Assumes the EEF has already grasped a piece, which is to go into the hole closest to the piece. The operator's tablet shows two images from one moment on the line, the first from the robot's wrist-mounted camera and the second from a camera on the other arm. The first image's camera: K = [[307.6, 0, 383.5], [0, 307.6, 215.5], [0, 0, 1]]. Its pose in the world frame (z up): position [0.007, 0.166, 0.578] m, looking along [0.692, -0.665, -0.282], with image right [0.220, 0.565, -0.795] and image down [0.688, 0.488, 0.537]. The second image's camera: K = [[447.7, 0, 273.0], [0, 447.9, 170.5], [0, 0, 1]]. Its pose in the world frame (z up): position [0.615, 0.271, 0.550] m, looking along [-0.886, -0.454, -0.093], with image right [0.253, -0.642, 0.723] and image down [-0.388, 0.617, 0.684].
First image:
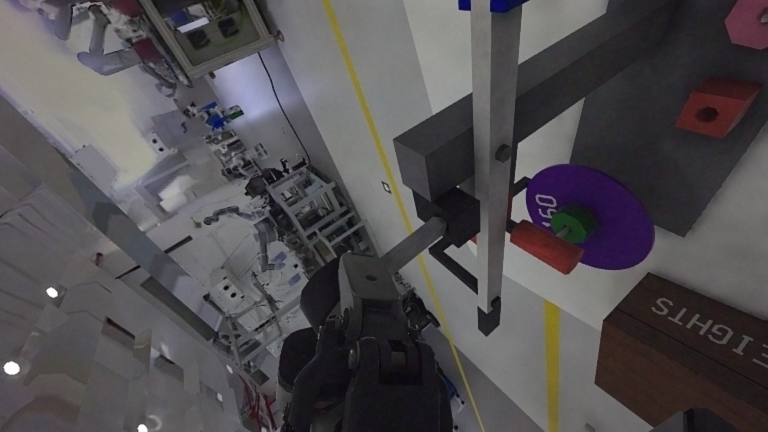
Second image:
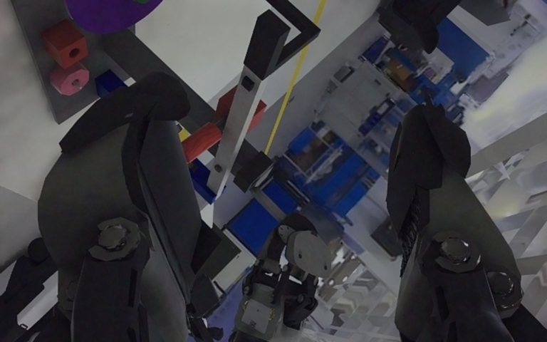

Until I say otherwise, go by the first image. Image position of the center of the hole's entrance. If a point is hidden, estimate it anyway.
x=441, y=223

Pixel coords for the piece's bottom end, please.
x=443, y=221

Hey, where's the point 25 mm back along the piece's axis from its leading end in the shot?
x=412, y=245

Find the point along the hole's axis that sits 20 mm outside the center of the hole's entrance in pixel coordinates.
x=417, y=240

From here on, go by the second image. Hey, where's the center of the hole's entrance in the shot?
x=255, y=181

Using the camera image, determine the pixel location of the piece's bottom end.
x=252, y=188

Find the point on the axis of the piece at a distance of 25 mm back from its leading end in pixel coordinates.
x=267, y=203

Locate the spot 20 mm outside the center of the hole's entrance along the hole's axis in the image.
x=268, y=193

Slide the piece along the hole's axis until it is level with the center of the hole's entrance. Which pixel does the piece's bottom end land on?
x=251, y=186

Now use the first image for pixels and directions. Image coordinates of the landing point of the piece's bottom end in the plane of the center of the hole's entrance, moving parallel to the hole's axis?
x=446, y=219

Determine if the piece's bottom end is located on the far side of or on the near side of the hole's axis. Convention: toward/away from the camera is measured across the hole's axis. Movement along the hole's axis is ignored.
Near side

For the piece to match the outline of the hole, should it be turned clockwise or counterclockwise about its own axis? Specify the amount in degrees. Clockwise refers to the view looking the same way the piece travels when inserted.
Unclear from this view: probably between 7° clockwise and 25° counterclockwise. I'd look again from closer, or from another side.

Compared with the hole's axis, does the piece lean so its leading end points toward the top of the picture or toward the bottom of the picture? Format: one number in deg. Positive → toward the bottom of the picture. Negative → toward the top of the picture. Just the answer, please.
-2

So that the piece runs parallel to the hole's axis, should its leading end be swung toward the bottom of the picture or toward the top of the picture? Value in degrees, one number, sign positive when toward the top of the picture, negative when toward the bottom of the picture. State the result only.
-2
